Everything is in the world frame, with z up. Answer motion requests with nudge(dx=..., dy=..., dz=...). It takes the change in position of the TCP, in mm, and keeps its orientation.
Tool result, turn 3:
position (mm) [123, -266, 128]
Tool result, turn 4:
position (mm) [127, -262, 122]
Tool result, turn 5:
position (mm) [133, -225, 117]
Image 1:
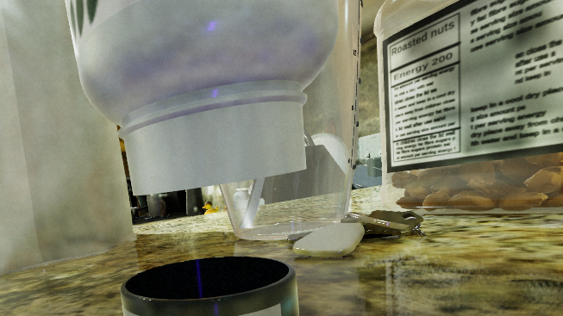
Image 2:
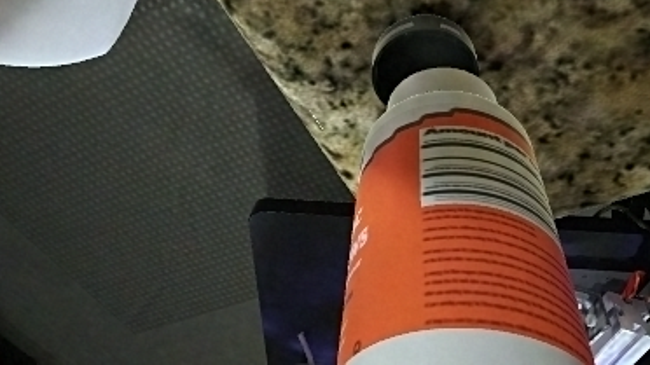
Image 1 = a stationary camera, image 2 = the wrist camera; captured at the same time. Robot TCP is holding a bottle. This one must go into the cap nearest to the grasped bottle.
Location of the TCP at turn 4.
[127, -262, 122]
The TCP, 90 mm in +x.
nudge(dx=90, dy=0, dz=0)
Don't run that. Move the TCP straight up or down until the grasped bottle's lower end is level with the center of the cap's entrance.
nudge(dx=0, dy=0, dz=-21)
